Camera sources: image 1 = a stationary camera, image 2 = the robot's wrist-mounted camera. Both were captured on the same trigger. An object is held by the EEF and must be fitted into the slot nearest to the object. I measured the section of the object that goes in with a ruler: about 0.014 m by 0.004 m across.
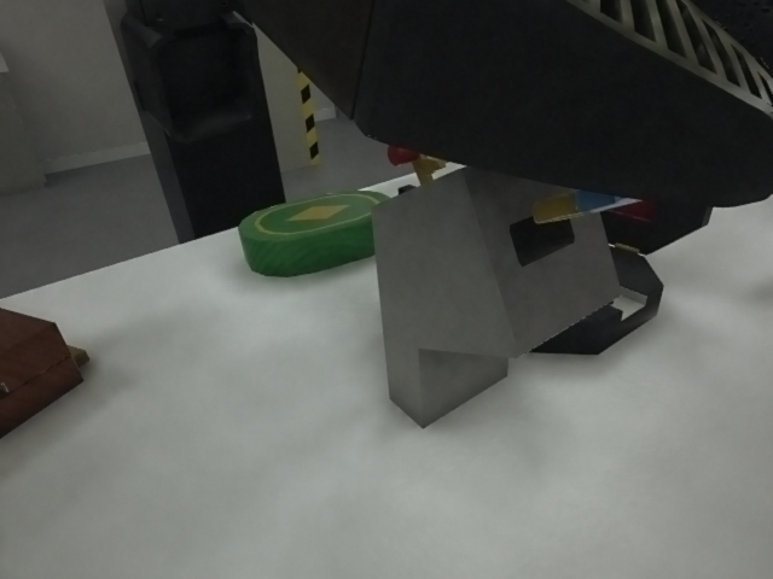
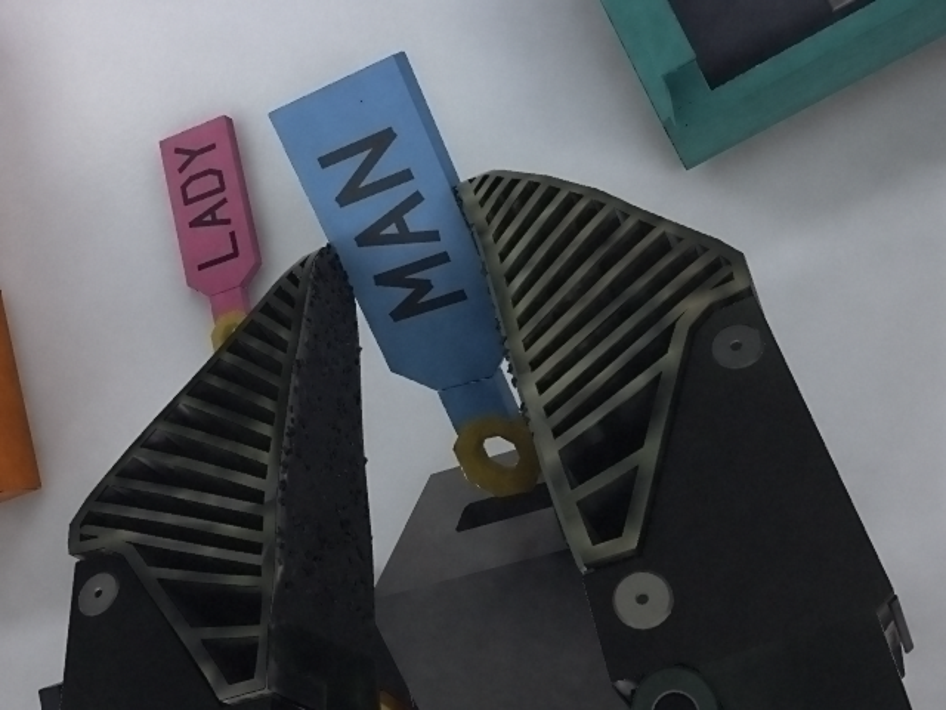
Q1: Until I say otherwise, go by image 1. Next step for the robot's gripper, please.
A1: Roll the object 10° counterclockwise, as seen from its tail end. Move the object 4 mm down in the image and 4 mm away from the camera. Then push it straight in.
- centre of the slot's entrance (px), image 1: (543, 234)
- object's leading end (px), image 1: (542, 213)
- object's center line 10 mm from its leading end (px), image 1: (582, 203)
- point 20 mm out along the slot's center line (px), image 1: (625, 218)
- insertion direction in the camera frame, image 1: [-0.49, 0.05, 0.87]
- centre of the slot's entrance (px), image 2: (513, 503)
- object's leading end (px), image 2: (518, 489)
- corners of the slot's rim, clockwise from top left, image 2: (465, 504), (571, 474), (565, 502), (453, 533)
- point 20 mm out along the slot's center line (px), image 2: (466, 397)
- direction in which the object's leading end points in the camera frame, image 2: [0.39, 0.88, 0.28]
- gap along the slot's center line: 5 mm
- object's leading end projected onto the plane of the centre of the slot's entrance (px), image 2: (529, 513)
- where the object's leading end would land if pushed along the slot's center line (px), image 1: (526, 217)
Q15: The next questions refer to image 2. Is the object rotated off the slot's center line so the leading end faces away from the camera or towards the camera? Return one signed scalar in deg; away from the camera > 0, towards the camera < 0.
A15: +1
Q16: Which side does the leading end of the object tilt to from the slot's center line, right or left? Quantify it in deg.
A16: 1° right
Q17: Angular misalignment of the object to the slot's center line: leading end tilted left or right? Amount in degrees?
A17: 1° right
